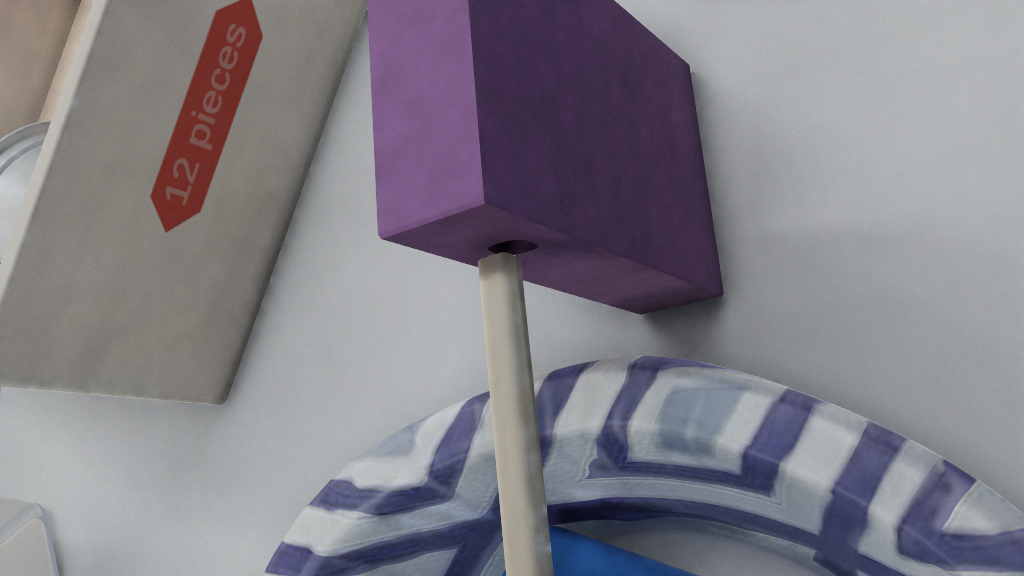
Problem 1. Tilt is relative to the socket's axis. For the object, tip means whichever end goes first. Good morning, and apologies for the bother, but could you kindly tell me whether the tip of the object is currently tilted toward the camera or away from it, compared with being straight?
Away
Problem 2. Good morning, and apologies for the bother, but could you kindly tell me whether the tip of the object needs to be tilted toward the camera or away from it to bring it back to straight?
Toward
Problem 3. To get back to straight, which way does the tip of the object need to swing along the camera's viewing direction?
Toward the camera
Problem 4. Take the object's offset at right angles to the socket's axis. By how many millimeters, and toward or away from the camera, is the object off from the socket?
3.3 mm toward the camera.
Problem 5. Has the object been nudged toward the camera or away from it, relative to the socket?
Toward it
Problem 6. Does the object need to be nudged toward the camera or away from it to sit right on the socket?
Away from it
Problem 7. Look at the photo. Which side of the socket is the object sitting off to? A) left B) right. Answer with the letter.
A
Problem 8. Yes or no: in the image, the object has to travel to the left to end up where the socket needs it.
No
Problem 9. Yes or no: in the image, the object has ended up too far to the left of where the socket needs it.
Yes
